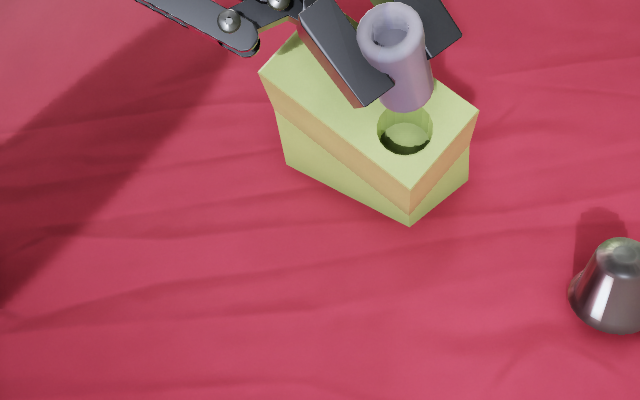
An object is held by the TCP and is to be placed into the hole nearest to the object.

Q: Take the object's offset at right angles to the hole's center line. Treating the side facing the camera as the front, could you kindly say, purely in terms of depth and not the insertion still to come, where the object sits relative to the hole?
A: Behind it
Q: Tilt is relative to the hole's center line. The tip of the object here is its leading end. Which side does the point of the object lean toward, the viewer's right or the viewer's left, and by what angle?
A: The viewer's right, 8°
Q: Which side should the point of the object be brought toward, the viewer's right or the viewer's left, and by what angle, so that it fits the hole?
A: The viewer's left, 8°
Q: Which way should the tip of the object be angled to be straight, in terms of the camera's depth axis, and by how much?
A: Away from the camera, 2°
